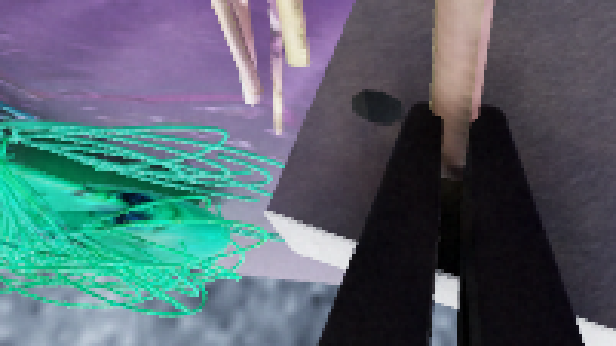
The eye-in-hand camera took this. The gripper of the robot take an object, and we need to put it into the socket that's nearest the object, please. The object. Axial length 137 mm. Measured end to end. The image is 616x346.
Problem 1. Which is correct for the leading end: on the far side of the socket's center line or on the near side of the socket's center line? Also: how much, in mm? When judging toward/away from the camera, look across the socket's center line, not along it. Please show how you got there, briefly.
Leading end at [449, 167], socket at [377, 107]
Gap along the axis ≈ 1.0 mm
Pushed straight in, it lands at [449, 170]
Its miss has a component of 67.4 px to the near side
Scale that way ≈ 7.91 px/mm
Offset = 67.4 / 7.91 = 8.5 mm
Answer: near side, 8.5 mm
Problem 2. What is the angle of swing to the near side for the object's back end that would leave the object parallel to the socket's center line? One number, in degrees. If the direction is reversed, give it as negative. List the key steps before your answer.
Leading end at [449, 167]
30 mm back along its center line: [461, 36]
If it were straight, that would be at [458, 57]
The difference has a component of 20.5 px to the far side
At about 10.98 px/mm, that's 20.5 / 10.98 = 1.9 mm
Its back end leans asin(1.9 / 30) = 4° that way, so its leading end points to the near side
Answer: 4
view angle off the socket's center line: 22°
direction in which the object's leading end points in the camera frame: [0.01, 0.52, 0.85]
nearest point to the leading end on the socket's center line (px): [377, 104]
